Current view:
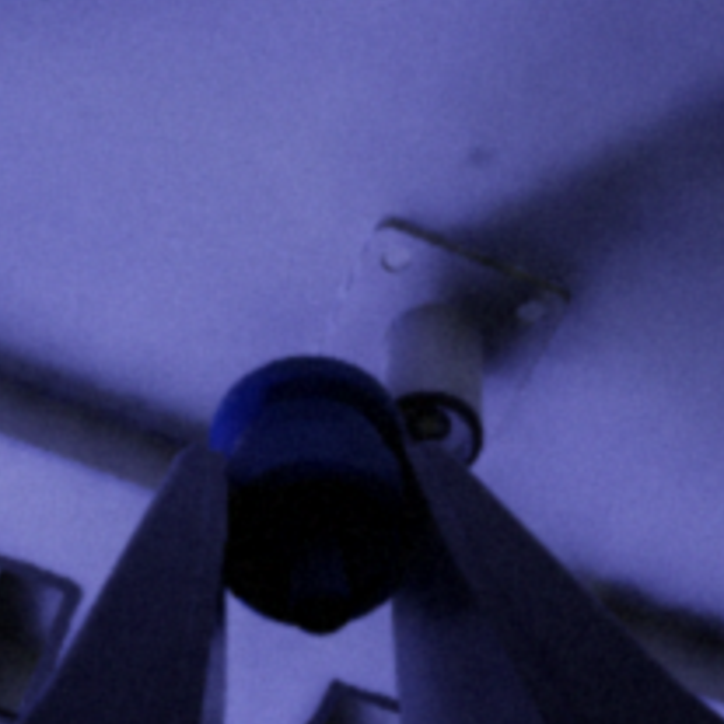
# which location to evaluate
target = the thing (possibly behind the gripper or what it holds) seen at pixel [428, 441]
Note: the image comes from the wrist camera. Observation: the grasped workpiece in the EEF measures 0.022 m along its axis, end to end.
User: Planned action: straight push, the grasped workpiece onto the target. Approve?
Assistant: Not yet. Swing the grasped workpiece's tail end 9° left and 3° to the far side, pivoting on its leading end. Shift the grasped workpiece 9 mm right and 1 mm to the far side. Then slide it straight on.
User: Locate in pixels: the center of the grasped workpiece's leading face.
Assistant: [306, 439]
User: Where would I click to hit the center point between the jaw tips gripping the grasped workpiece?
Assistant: [301, 479]
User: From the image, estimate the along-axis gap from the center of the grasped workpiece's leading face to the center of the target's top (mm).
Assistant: 3
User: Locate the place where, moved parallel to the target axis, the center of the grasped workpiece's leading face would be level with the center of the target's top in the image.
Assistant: [310, 415]
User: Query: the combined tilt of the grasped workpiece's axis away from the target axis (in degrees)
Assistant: 10
